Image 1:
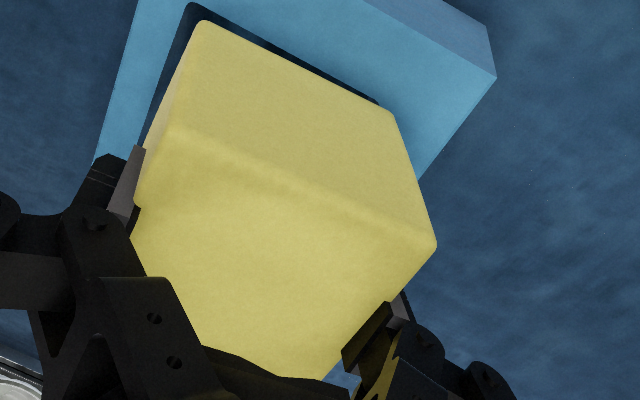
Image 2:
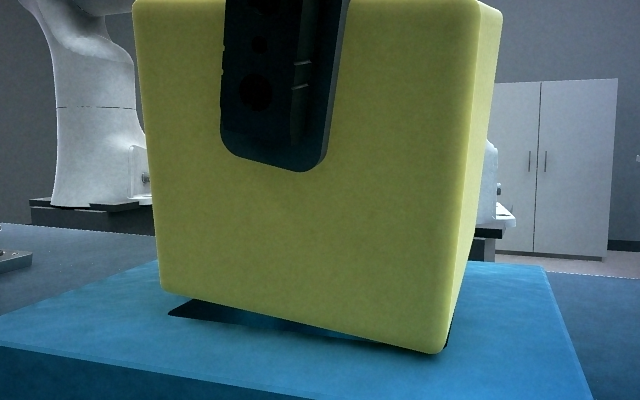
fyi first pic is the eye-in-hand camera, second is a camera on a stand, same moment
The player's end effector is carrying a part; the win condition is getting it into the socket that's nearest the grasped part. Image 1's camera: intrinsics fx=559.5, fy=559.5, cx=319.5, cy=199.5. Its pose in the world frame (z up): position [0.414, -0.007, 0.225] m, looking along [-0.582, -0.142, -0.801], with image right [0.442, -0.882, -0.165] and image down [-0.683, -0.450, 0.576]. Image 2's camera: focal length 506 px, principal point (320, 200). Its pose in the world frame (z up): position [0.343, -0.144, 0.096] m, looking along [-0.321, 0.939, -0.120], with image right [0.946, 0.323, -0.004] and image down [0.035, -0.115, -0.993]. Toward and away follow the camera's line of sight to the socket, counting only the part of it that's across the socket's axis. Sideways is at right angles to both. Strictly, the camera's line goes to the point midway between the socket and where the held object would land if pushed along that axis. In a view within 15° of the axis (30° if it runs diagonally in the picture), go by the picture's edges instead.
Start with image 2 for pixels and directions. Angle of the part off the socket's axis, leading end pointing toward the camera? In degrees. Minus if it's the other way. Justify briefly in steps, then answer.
If it were straight, the part would be seen about 76° from end-on
It's seen about 64° from end-on
Its tail end leans 76 - 64 = 12° toward the camera, so its leading end points away from the camera
Final answer: -12
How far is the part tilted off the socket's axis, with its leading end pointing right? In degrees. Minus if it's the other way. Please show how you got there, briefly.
Leading end at (336, 261)
50 mm back along its center line: (341, 85)
If it were straight, that would be at (336, 85)
The difference has a component of 4.9 px right
At about 3.75 px/mm, that's 4.9 / 3.75 = 1.3 mm
Its tail end leans asin(1.3 / 50) = 1° that way, so its leading end points left
Final answer: -1
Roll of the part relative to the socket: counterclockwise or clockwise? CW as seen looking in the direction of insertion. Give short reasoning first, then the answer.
Across its leading end, its midline runs from (231, 242) to (460, 284)
Matched to the socket, that would run from (228, 243) to (461, 282)
So it's rolled about 2° clockwise
Final answer: Clockwise
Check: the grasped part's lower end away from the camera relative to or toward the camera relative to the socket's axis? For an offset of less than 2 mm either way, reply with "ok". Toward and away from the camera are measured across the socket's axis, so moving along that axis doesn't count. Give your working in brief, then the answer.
Image 2: leading end at (336, 261), socket at (335, 288)
Image 1: leading end at (256, 149), socket at (247, 133)
Let g be the gap along the axis, d the offset away from image 2's camera, and s the offset to the right in image 2
s ≈ 0.3 mm
In image 2 it looks 7.8 mm out along the axis: 0.96 g + 0.29 d = 7.8
In image 1 it looks 5.4 mm across the axis (right is positive): -0.94 d - 0.34 s = 5.4
Solving: g = 9.9 mm, d = -5.9 mm
Final answer: Toward
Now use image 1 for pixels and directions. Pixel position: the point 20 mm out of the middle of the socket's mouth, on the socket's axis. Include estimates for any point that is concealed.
(231, 161)
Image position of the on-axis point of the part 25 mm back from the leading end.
(253, 190)
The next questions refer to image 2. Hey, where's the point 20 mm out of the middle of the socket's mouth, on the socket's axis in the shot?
(335, 223)
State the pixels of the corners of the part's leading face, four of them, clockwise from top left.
(158, 294), (280, 207), (473, 236), (440, 361)
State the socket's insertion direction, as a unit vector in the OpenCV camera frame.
[0.00, 0.99, 0.12]
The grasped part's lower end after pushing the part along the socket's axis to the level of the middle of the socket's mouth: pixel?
(336, 294)
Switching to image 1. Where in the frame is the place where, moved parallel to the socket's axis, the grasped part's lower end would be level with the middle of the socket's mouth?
(263, 136)
